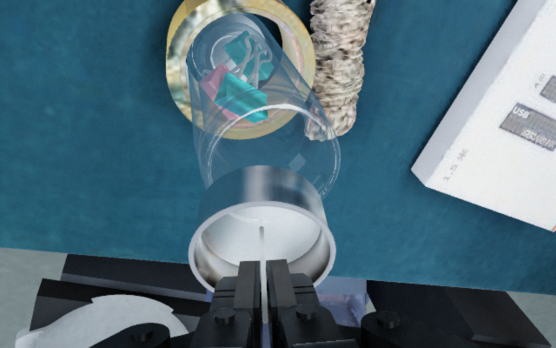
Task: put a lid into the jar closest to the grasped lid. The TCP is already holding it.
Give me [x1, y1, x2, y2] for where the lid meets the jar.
[60, 0, 400, 340]
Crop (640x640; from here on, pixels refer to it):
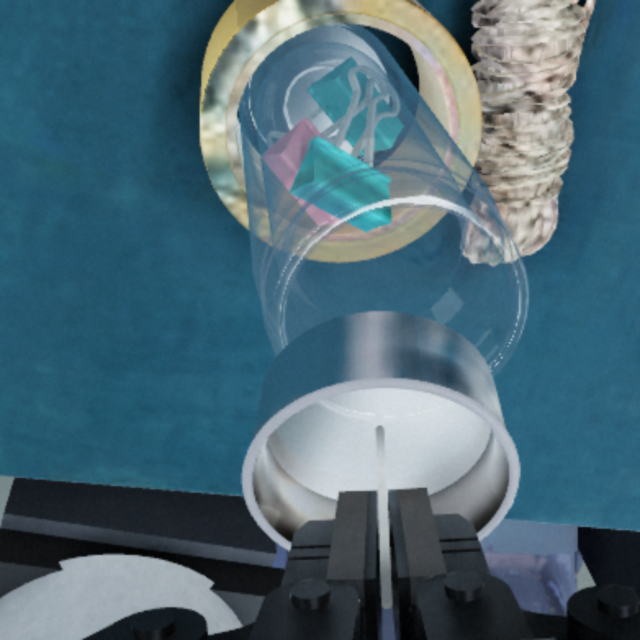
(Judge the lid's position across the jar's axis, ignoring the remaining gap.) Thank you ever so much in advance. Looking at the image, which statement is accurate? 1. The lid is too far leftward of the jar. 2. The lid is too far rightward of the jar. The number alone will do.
1
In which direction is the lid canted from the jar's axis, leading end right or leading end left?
Right
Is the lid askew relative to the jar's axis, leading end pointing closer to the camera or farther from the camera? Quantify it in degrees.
5 degrees closer
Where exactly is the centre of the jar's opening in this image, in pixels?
(402, 317)
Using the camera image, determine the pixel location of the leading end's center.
(378, 405)
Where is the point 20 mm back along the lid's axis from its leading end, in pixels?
(381, 478)
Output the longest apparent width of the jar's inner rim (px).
235
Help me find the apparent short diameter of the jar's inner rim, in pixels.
200
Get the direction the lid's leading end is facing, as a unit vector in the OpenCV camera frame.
[-0.06, -0.60, 0.79]
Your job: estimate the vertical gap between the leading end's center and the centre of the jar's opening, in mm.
30
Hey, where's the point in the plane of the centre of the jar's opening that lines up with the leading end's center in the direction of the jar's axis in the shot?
(358, 331)
